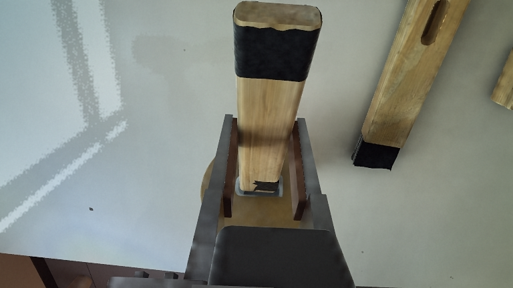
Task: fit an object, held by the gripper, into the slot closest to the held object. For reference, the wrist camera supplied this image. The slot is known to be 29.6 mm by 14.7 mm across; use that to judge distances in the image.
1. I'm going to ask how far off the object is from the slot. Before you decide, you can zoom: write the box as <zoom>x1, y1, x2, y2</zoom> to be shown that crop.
<zoom>200, 120, 310, 230</zoom>
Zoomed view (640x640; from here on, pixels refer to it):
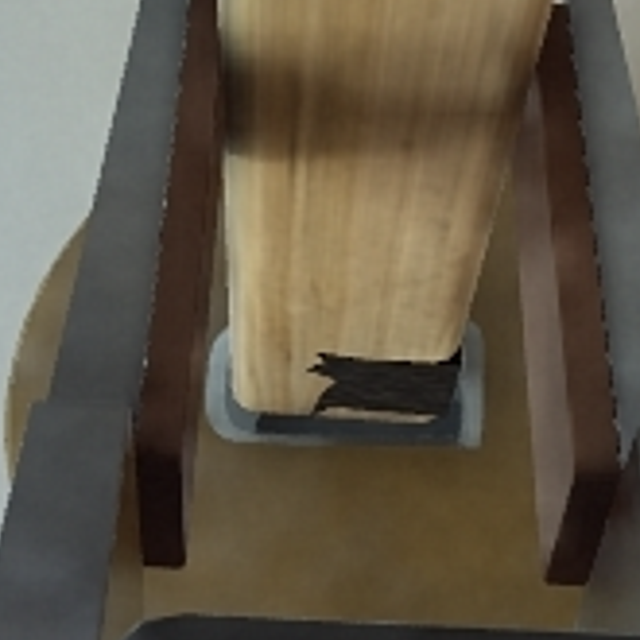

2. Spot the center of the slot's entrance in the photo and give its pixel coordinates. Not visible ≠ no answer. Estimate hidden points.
(343, 380)

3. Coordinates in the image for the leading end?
(338, 381)

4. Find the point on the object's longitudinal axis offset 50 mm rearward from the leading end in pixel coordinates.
(360, 187)

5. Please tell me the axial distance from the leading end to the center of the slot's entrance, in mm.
3.1 mm

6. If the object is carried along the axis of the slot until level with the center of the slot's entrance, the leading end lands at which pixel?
(341, 391)

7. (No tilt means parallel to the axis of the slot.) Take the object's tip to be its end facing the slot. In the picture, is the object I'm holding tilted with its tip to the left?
Yes

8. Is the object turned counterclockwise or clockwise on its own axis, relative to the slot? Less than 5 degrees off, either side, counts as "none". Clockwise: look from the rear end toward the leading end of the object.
none

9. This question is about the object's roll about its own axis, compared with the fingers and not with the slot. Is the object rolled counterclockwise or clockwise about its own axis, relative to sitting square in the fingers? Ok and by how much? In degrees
clockwise, 1 degree

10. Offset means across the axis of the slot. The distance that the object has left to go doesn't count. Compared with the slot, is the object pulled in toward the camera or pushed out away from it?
Pulled in

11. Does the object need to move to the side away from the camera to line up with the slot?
Yes

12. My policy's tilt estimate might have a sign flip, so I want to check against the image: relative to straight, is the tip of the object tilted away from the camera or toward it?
The tip is tilted away from the camera.

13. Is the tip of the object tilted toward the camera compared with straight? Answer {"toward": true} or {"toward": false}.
{"toward": false}

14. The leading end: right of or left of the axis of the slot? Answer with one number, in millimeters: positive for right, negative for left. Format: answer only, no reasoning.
-0.6
